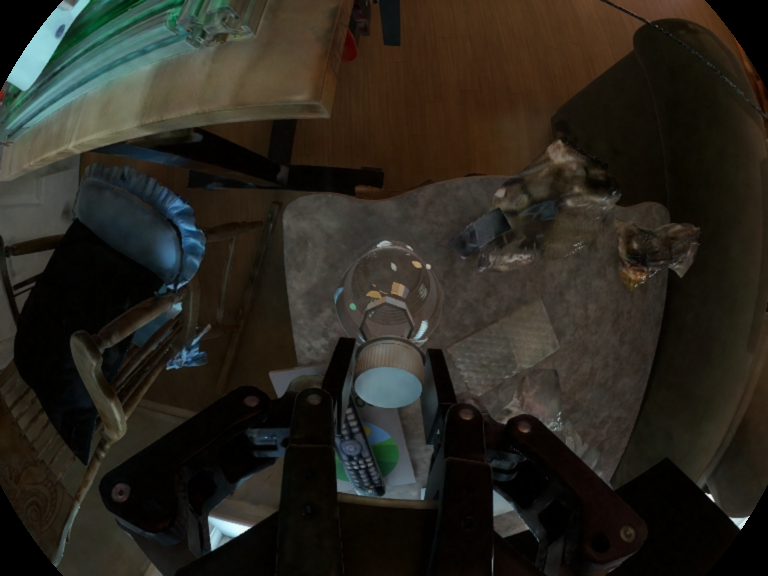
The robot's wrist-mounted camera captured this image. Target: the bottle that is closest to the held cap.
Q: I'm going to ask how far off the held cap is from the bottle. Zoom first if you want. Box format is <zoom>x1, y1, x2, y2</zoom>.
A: <zoom>320, 300, 480, 460</zoom>
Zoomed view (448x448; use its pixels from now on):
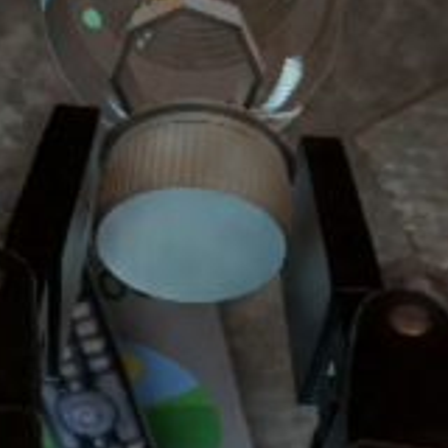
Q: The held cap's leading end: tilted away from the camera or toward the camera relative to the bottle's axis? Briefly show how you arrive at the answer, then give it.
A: Leading end at (196, 170)
10 mm back along its center line: (192, 220)
If it were straight, that would be at (195, 200)
The difference has a component of 22.0 px away from the camera
At about 6.03 px/mm, that's 22.0 / 6.03 = 3.6 mm
Its tail end leans asin(3.6 / 10) = 21° that way, so its leading end points toward the camera
So: toward
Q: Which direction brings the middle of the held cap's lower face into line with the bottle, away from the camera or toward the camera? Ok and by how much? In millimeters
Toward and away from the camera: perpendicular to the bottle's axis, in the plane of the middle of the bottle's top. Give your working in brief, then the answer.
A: Leading end at (196, 170), bottle at (186, 80)
Gap along the axis ≈ 8.2 mm
Pushed straight on, it lands at (197, 149)
Its miss has a component of 68.3 px away from the camera
Scale that way ≈ 5.75 px/mm
Offset = 68.3 / 5.75 = 11.9 mm
So: 11.9 mm toward
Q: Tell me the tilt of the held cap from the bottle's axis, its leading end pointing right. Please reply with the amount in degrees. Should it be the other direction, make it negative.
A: 1
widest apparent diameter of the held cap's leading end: 198 px
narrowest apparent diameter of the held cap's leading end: 134 px
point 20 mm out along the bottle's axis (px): (182, 128)
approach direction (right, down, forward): [0.04, -0.20, 0.98]
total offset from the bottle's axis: 12.1 mm
